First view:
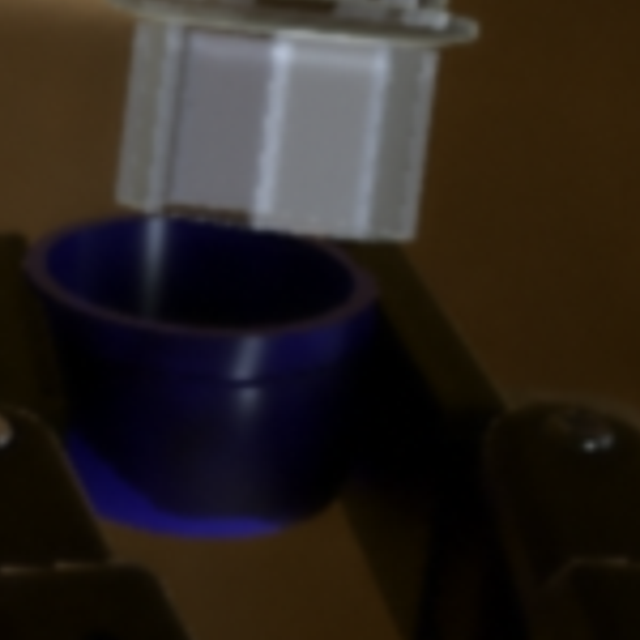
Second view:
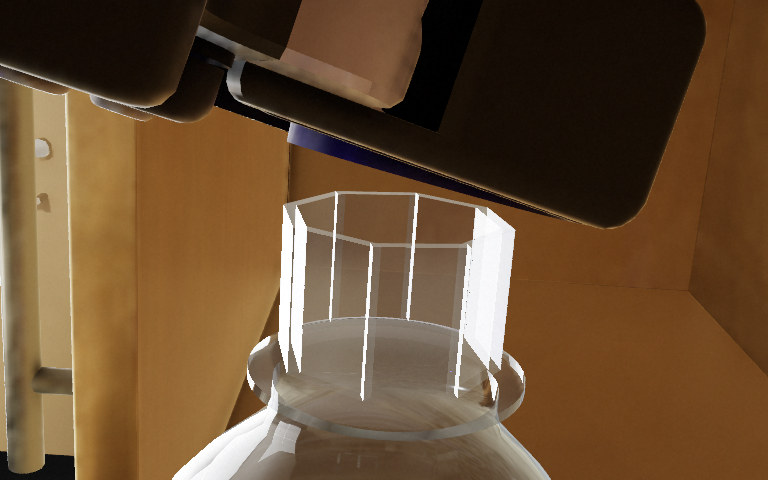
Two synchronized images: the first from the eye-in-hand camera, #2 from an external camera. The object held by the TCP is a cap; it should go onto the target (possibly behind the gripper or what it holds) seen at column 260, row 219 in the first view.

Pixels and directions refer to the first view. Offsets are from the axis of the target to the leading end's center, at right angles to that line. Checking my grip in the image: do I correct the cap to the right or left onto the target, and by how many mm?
Right, 4.9 mm
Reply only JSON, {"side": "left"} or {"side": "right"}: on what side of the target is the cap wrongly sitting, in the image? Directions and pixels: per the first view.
{"side": "left"}
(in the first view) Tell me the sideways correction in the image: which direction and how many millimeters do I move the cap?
Right, 4.9 mm
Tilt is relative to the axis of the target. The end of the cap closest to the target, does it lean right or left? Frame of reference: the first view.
It leans left.
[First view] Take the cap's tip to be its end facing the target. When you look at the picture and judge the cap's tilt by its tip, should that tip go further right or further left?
The tip should go further right.
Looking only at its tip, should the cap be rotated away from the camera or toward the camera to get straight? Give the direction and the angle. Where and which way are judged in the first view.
Away from the camera, 15°
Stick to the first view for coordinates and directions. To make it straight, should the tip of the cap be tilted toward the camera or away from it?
The tip should be tilted 15° away from the camera.
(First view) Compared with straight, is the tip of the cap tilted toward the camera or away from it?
The tip is tilted 15° toward the camera.
